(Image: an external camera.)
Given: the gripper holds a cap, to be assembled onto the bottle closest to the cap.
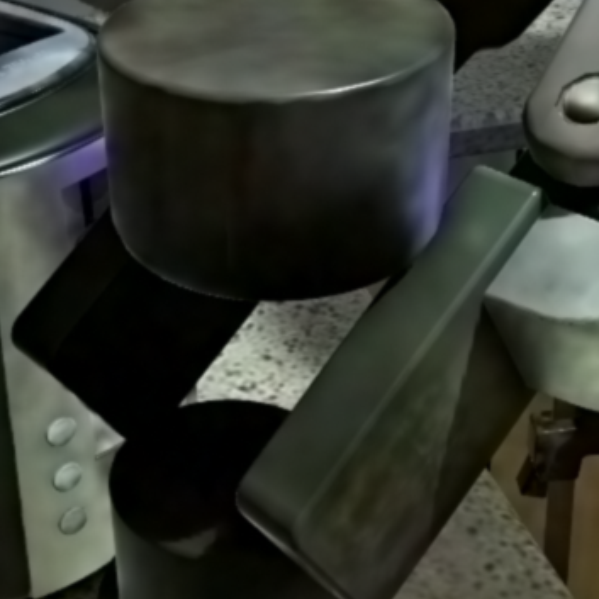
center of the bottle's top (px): (227,470)
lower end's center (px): (276,217)
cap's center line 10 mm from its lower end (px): (274,118)
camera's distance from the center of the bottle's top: 13.1 cm
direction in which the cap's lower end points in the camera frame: [0.07, 0.87, 0.49]
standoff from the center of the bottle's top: 28.7 mm
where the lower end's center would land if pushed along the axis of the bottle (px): (278,457)
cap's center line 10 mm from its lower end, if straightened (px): (275,118)
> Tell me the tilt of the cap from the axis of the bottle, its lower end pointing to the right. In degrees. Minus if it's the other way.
1
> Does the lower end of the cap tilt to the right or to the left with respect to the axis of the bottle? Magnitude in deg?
1° right
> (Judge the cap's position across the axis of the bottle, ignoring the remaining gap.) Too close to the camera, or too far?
Too far.
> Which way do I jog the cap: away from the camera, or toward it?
toward
